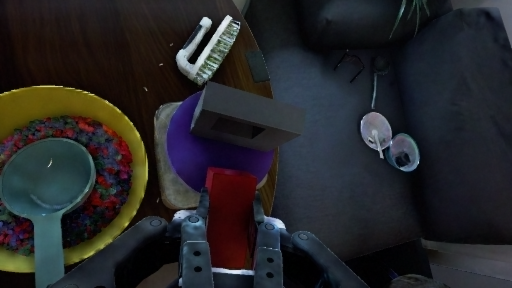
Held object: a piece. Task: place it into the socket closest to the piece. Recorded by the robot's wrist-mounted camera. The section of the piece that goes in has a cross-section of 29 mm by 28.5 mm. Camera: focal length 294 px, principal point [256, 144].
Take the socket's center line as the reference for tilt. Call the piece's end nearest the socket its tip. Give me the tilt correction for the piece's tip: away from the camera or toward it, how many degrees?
Away from the camera, 16°
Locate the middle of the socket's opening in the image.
[236, 129]
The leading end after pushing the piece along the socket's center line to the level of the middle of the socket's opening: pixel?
[239, 129]
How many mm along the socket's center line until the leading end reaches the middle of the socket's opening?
30.4 mm
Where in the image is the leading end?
[231, 172]
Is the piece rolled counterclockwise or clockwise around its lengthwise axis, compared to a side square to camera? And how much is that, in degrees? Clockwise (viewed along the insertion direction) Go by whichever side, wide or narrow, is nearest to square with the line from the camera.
Clockwise, 13°
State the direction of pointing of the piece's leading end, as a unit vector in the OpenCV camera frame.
[0.15, -0.99, -0.02]
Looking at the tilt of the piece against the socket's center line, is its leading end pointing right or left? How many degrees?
Left, 1°
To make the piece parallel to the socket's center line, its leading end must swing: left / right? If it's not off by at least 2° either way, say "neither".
neither
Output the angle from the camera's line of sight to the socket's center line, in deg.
73°
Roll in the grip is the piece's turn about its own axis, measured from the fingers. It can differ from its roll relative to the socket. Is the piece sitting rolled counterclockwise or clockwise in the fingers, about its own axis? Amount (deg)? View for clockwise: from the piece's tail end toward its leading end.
Clockwise, 9°
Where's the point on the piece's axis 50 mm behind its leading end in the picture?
[220, 244]
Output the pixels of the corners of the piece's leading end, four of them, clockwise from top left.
[208, 166], [247, 171], [258, 178], [213, 172]
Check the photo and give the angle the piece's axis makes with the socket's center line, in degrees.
16°
